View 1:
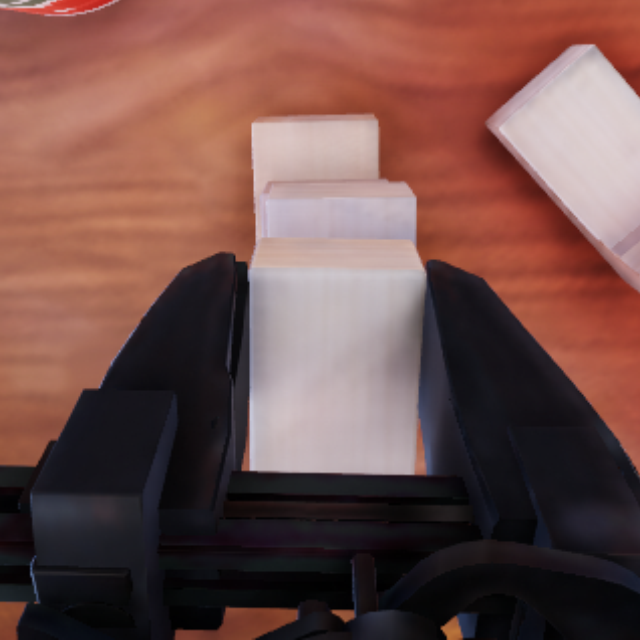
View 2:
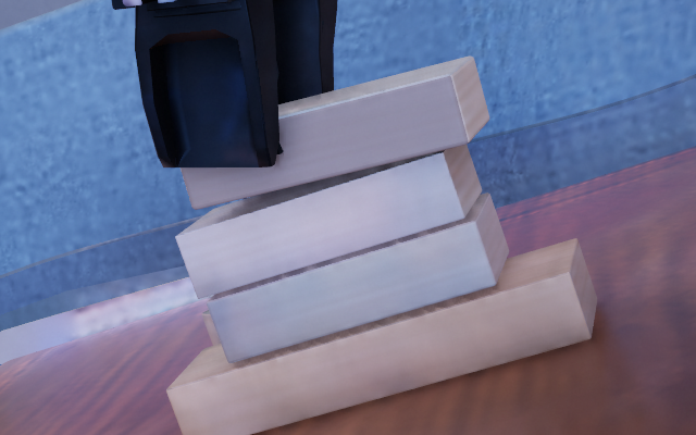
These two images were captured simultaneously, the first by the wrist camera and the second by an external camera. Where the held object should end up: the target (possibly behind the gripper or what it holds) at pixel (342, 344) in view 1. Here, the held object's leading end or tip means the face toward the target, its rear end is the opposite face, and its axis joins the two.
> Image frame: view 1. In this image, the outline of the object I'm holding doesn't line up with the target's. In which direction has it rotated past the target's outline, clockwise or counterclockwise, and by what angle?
Clockwise, 1.7°.
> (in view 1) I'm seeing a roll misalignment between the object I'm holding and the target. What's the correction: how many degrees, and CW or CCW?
1.7° CCW
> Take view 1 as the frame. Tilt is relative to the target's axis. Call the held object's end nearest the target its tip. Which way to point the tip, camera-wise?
Away from the camera.
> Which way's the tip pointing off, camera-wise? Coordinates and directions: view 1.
Toward the camera.
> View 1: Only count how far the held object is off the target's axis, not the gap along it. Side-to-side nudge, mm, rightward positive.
2.4 mm
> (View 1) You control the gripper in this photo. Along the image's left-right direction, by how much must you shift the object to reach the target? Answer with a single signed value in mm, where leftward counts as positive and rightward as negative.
-2.4 mm
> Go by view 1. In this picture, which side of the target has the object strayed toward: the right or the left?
It has strayed toward the left.
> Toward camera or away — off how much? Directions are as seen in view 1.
6.7 mm away from the camera.
